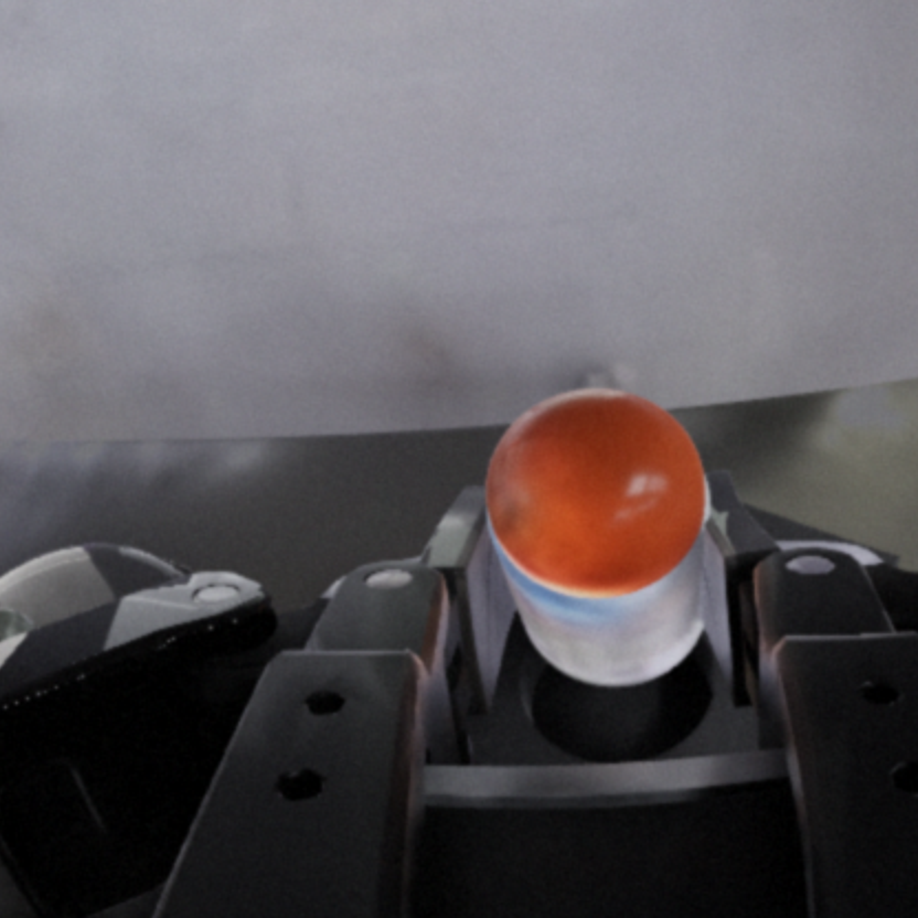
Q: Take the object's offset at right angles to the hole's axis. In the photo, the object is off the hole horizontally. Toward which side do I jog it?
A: The left side

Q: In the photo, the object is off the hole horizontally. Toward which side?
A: The right side

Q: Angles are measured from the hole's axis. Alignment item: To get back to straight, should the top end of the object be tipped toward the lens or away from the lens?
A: The top end should be tipped 14.7° away from the lens.

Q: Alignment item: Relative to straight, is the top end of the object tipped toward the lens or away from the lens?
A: The top end is tipped 14.7° toward the lens.

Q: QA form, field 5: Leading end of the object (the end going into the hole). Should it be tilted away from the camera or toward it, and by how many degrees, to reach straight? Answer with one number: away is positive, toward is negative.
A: -14.7°

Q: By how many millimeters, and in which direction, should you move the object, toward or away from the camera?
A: 13 mm toward the camera
